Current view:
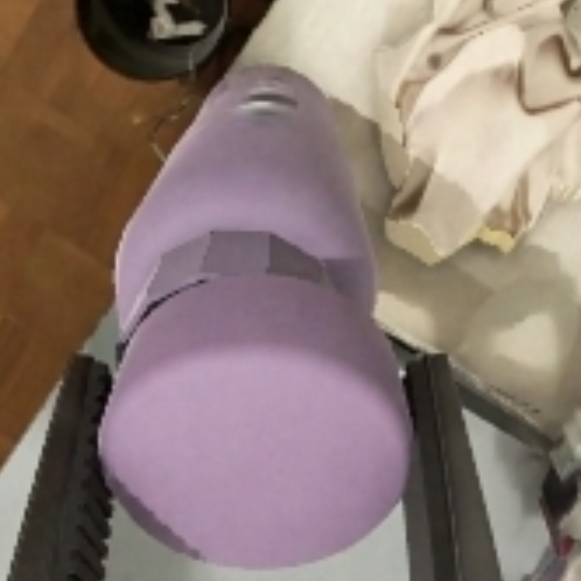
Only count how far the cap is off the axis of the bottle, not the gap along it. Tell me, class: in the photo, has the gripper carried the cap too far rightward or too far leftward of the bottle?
It has carried it too far rightward.
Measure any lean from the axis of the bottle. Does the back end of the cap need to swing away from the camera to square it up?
No
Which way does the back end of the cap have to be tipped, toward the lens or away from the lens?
Toward the lens
